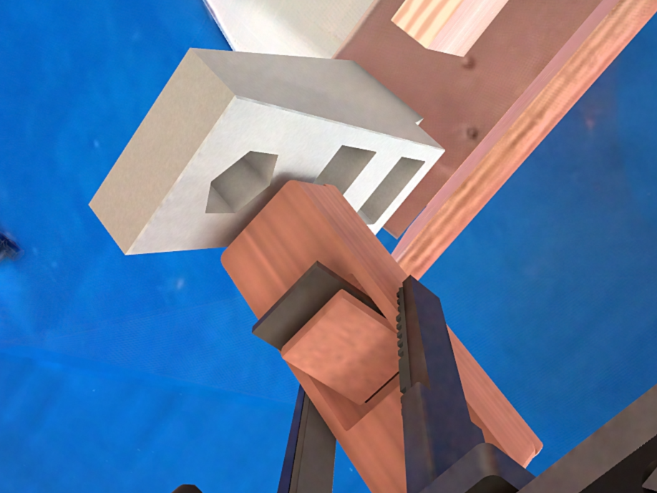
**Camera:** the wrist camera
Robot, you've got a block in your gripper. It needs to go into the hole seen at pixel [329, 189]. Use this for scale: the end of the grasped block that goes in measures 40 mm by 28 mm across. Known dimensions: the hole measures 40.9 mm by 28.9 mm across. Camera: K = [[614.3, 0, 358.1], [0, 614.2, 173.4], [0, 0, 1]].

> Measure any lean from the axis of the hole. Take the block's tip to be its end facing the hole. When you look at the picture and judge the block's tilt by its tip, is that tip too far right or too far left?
The tip is too far right.
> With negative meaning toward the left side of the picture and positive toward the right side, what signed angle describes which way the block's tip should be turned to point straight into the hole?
-5°
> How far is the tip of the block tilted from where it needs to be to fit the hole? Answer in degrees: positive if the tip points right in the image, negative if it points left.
+5°
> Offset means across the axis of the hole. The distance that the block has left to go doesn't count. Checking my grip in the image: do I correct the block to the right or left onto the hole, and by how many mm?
Right, 21.4 mm
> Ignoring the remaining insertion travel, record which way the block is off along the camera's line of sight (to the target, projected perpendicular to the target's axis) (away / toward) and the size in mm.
Toward, 19.9 mm
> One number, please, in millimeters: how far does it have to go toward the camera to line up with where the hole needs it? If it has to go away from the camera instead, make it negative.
-19.9 mm
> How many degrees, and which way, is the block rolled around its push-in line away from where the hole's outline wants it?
3° clockwise.
